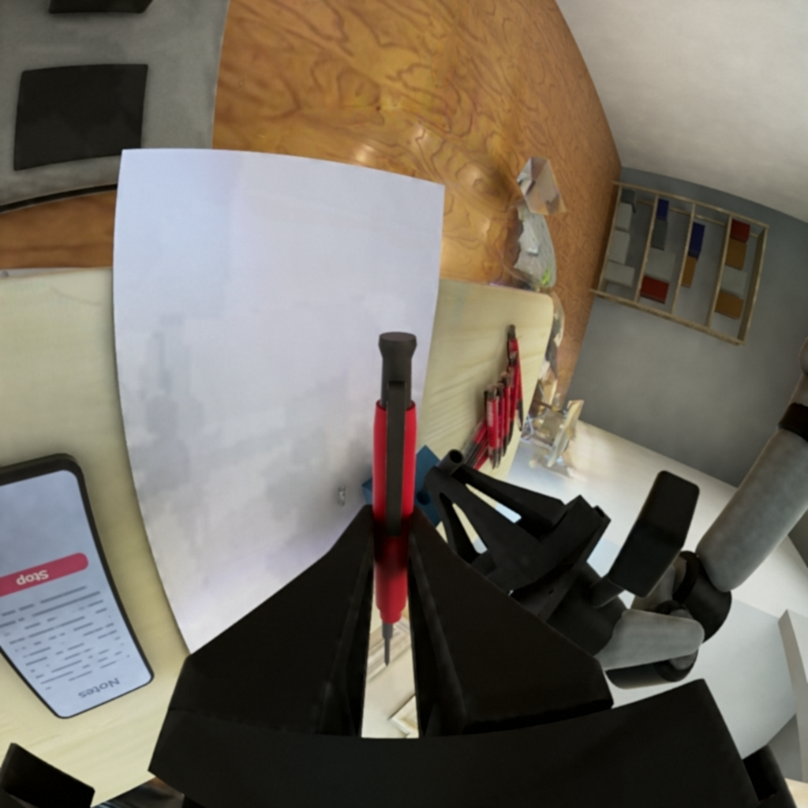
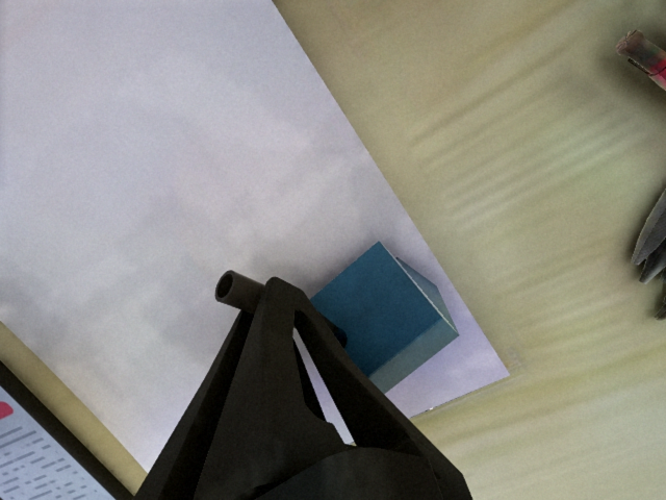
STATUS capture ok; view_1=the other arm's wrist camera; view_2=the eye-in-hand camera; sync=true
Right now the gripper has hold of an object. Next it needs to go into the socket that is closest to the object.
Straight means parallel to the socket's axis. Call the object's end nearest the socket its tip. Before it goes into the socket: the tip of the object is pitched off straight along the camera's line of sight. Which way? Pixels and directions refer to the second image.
Toward the lens
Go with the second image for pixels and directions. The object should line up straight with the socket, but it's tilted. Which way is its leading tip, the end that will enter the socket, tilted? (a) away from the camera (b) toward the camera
b
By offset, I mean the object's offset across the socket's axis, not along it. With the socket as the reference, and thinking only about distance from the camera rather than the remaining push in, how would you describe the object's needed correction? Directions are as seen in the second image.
Closer to the camera
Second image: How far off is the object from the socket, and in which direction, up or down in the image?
3.9 mm up
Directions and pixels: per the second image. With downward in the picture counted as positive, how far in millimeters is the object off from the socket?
-3.9 mm
